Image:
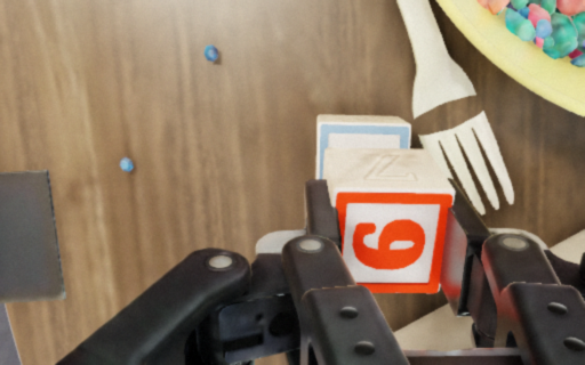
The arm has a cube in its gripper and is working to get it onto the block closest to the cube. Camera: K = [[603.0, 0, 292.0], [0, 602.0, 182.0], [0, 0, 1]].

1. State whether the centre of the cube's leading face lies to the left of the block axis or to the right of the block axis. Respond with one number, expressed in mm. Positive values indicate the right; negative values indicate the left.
1
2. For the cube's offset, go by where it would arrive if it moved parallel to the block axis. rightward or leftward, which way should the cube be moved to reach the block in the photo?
leftward
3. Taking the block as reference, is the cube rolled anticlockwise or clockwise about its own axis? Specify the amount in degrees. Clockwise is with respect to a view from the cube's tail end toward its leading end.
clockwise, 1 degree
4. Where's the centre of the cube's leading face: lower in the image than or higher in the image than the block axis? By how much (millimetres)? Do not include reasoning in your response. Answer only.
lower, 5 mm
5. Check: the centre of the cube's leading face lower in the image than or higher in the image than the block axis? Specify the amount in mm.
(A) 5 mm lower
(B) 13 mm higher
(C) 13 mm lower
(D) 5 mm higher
A
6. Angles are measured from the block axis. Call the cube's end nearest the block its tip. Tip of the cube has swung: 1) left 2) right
1
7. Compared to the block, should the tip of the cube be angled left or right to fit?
Right.
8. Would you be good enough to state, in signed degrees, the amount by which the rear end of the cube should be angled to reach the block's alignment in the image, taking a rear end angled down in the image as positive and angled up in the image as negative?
-13°
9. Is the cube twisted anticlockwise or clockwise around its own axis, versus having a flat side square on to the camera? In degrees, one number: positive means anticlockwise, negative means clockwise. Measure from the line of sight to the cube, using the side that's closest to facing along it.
-22
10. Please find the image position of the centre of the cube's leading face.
(372, 195)
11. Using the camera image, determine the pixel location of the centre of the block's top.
(363, 169)
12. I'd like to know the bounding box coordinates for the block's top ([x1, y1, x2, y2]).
[317, 124, 410, 214]
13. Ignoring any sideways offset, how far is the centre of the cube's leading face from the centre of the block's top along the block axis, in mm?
Hard to tell from nearly end-on: probably 0 to 19 mm. A look from the side would settle it.
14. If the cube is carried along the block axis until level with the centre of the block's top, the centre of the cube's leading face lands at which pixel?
(366, 184)
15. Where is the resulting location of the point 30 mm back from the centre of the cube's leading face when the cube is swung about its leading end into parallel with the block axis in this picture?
(384, 219)
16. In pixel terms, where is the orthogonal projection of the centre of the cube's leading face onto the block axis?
(368, 178)
